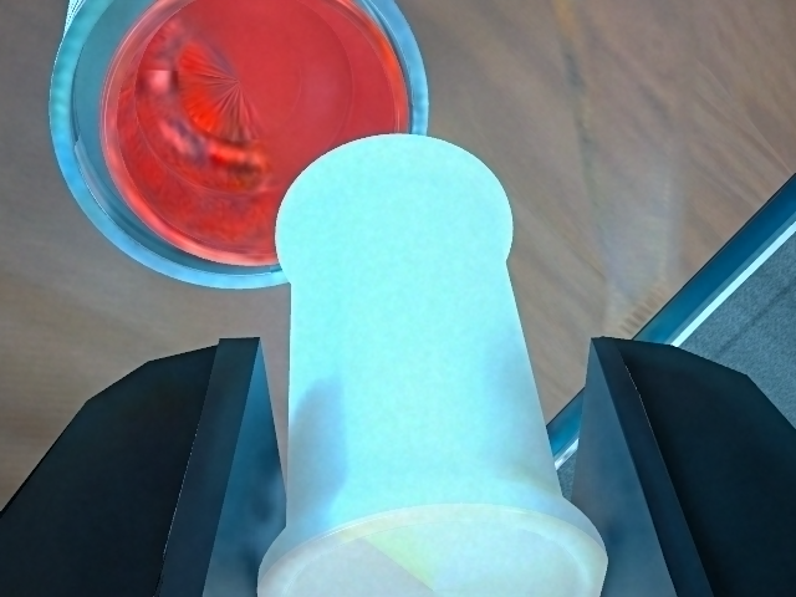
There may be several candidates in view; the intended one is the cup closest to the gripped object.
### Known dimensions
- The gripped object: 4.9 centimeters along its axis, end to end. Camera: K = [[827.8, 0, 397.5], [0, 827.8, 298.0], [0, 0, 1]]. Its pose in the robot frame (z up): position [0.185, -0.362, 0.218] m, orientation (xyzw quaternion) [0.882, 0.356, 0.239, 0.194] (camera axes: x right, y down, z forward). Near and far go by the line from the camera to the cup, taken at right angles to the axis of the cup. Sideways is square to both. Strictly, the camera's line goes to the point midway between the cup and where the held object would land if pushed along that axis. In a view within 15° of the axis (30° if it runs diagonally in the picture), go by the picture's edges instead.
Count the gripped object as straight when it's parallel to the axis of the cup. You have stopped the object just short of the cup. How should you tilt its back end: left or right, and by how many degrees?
Right, 15°

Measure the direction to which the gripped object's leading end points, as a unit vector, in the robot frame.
[0.00, 0.28, -0.96]

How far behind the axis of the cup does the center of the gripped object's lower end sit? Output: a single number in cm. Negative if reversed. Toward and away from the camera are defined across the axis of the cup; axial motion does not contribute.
0.59

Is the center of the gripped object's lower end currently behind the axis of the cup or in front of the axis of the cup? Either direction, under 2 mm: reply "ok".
Behind

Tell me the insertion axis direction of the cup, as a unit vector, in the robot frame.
[0.00, 0.00, -1.00]

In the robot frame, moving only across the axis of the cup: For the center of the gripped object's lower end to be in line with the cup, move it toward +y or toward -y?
-y

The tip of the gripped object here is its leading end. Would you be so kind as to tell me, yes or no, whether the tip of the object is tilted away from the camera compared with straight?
No

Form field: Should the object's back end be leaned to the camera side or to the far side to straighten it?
The back end should be leaned 6° to the camera side.

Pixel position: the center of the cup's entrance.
(262,132)

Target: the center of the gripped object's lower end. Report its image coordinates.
(394,232)

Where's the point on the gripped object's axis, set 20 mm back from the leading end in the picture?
(406,349)

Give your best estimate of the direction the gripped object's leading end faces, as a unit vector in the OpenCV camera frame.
[-0.07, -0.68, 0.73]

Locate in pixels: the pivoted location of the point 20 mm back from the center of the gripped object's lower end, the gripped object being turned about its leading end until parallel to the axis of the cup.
(447,317)

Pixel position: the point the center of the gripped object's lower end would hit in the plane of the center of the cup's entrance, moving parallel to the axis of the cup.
(333,136)
